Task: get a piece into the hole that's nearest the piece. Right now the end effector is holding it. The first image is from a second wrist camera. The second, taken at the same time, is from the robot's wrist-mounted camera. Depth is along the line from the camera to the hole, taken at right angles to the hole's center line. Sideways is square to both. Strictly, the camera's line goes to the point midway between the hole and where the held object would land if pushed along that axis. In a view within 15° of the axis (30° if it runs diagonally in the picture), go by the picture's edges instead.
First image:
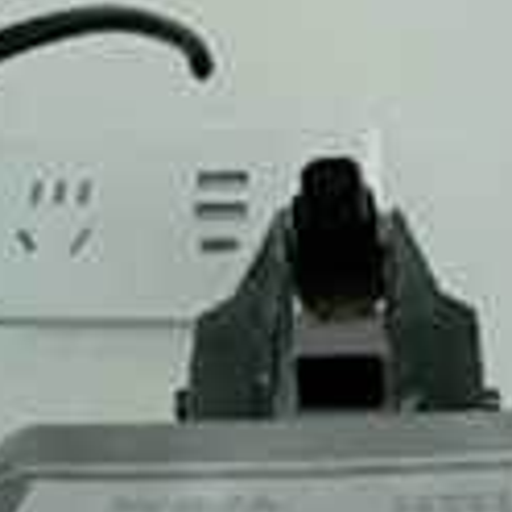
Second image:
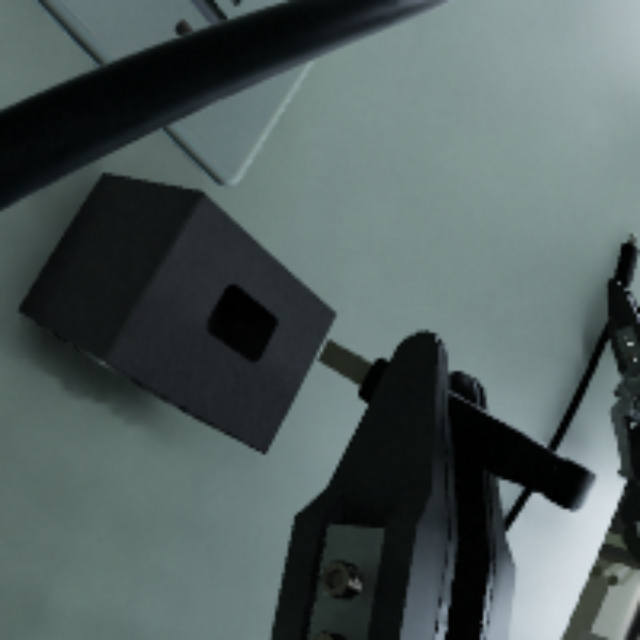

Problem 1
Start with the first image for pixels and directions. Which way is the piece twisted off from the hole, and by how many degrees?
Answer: Counterclockwise, 8°
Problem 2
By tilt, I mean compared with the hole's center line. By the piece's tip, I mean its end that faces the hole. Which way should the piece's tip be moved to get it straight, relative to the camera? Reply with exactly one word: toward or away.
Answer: toward
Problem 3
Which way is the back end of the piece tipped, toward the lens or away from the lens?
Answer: Toward the lens
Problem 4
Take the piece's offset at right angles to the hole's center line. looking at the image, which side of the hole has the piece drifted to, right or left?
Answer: right
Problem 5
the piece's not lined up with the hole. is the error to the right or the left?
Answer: to the right
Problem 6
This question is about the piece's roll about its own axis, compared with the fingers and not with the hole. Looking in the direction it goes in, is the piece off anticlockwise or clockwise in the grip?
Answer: anticlockwise
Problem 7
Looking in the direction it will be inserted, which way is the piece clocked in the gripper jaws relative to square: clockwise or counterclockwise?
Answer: Counterclockwise
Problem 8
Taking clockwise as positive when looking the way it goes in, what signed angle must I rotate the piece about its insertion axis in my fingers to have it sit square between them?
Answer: 8°
